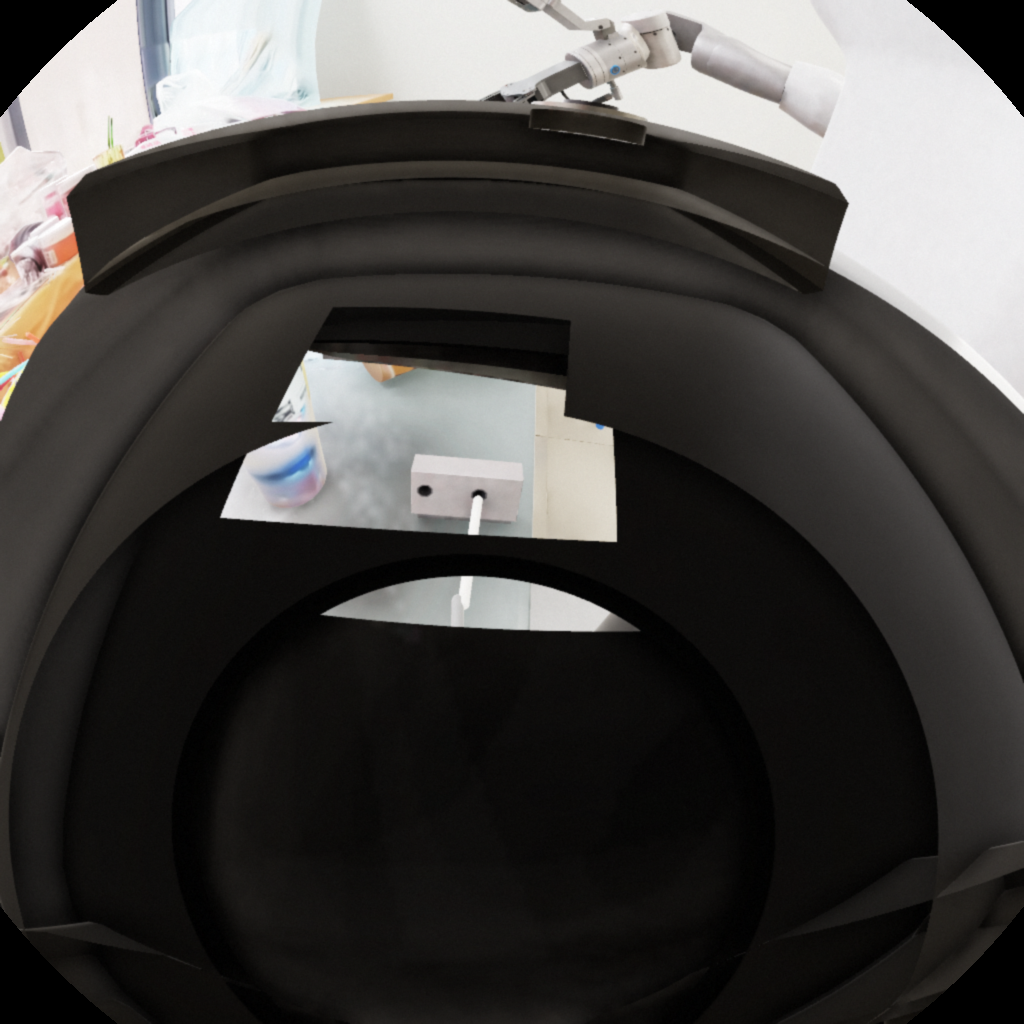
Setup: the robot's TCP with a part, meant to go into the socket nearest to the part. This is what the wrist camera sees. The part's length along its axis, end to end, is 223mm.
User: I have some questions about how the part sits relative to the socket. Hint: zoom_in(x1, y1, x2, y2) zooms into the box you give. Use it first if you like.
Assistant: zoom_in(420, 450, 520, 550)
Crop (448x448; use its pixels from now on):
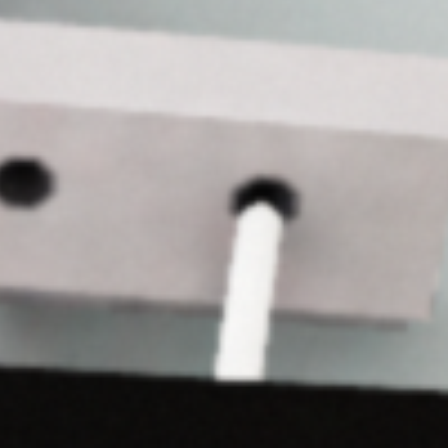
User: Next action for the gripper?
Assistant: It's lined up and straight, so slide it straight in.
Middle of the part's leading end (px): (260, 212)
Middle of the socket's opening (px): (265, 202)
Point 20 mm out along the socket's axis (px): (261, 289)
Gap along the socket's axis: 2 mm
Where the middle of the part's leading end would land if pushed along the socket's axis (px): (260, 203)
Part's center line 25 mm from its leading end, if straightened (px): (256, 323)
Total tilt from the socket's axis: 1°
